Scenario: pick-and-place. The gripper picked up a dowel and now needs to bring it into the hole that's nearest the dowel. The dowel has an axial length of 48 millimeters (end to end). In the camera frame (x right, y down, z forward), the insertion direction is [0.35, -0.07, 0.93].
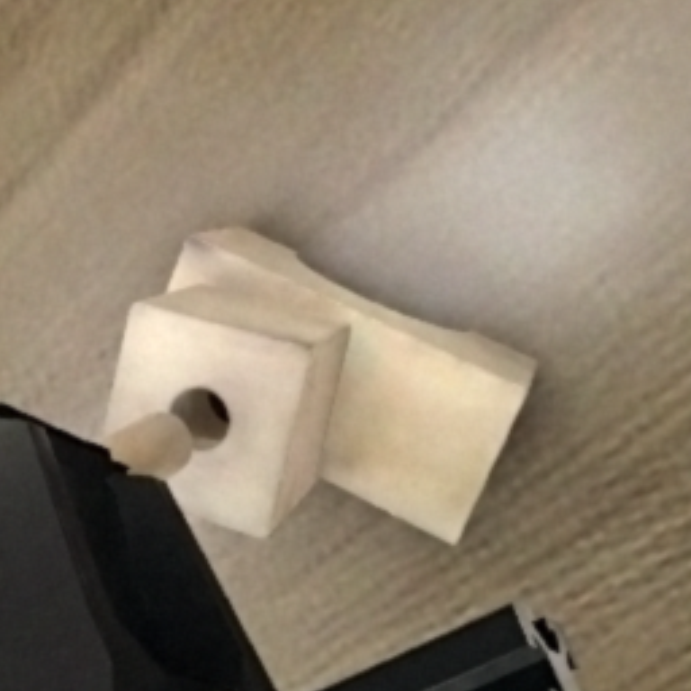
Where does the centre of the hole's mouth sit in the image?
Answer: [198, 419]
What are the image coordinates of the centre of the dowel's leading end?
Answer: [163, 442]
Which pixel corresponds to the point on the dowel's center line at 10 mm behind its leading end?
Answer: [136, 459]
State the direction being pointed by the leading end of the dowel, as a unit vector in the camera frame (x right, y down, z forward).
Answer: [0.36, -0.07, 0.93]
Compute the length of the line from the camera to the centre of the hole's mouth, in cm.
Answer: 17.2 cm
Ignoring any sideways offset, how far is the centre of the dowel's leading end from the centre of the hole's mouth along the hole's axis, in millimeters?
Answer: 8.4 mm
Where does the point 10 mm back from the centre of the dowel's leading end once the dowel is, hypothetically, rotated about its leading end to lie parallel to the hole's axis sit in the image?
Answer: [137, 459]
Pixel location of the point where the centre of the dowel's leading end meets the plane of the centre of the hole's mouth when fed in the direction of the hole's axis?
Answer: [184, 429]
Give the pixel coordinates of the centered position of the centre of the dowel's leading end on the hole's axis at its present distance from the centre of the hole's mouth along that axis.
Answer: [178, 432]
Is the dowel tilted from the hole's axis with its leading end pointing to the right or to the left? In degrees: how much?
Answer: 0.4° right
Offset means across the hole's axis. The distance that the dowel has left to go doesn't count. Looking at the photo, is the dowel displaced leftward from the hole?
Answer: Yes
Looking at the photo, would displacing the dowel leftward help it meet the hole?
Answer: No
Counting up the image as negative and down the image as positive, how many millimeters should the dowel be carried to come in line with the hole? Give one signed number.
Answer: -1.7 mm
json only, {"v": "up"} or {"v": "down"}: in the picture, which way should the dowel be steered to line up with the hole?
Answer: {"v": "up"}
